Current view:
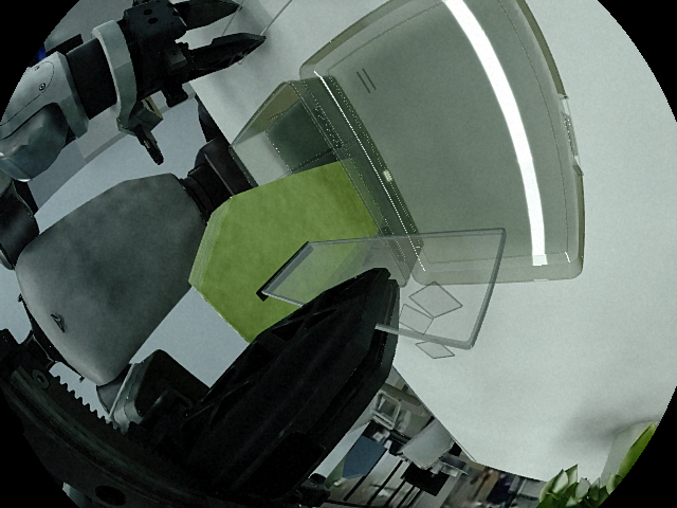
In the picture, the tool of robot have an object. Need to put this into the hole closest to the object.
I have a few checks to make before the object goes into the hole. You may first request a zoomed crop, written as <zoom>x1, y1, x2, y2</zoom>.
<zoom>160, 98, 570, 508</zoom>
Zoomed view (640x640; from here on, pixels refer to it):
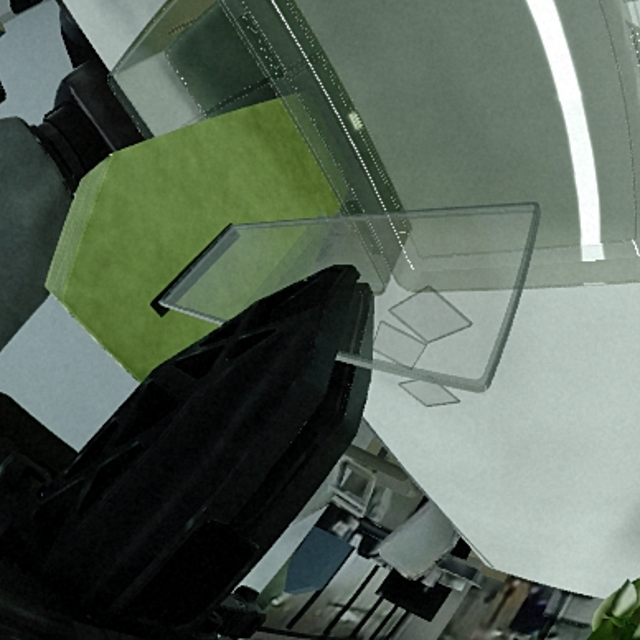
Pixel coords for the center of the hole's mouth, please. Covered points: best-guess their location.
[197, 267]
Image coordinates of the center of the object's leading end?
[197, 263]
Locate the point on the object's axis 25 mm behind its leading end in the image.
[233, 266]
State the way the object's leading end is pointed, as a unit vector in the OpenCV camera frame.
[-0.63, 0.01, 0.78]
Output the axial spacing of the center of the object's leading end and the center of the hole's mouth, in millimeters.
3.0
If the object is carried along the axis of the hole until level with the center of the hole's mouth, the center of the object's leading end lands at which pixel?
[193, 263]
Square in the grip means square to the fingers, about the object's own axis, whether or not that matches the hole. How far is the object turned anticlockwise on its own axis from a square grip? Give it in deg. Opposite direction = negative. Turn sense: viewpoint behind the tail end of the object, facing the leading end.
+1
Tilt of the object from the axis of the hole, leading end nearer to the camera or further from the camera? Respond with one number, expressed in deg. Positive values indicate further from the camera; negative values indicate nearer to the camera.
+1
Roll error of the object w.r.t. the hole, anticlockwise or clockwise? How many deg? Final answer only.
2° anticlockwise
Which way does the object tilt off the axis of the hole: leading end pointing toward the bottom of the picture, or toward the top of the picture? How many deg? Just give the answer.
0°
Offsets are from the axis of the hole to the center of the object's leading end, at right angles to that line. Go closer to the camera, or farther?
Farther.
